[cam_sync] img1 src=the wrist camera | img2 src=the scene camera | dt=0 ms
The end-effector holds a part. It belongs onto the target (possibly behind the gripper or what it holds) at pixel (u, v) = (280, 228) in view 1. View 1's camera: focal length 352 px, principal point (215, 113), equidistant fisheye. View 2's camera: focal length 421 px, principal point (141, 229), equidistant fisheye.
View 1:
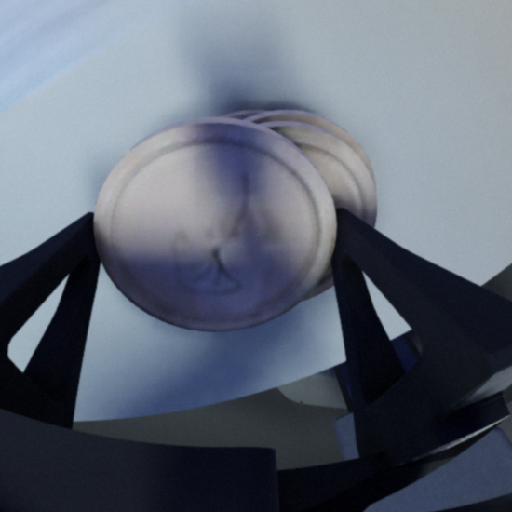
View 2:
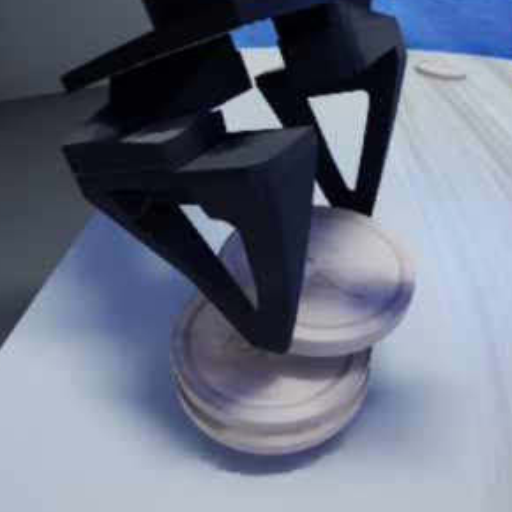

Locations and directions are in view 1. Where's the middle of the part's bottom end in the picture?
(214, 232)

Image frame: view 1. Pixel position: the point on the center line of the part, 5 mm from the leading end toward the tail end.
(214, 239)

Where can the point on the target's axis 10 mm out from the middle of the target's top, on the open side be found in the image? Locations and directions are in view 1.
(285, 242)

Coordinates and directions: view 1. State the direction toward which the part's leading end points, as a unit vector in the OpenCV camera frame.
[0.01, -0.17, 0.99]

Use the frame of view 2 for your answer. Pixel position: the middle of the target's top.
(272, 331)

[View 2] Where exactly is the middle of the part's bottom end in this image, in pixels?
(315, 277)

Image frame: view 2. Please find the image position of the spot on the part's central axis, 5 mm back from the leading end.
(316, 267)

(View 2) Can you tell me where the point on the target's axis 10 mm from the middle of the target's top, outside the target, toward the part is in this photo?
(272, 313)

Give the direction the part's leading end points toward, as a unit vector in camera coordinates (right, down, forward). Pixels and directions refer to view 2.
[0.19, 0.81, 0.56]

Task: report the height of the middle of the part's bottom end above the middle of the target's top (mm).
10.8 mm

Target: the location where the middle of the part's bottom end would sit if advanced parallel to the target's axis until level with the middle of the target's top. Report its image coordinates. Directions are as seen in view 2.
(313, 296)

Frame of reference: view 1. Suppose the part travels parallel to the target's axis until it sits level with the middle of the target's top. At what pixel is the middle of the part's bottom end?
(214, 218)

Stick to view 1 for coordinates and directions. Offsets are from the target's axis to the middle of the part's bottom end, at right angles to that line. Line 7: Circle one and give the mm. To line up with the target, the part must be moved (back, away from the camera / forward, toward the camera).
Back, away from the camera, 9.7 mm

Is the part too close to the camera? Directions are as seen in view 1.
Yes.

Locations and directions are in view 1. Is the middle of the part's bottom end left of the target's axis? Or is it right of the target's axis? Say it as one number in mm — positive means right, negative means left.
-23.1

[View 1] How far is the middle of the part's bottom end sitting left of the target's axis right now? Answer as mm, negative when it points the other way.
+23.1

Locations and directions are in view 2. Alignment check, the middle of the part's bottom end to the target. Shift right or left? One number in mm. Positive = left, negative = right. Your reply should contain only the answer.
+15.4

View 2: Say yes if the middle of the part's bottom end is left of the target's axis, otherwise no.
No
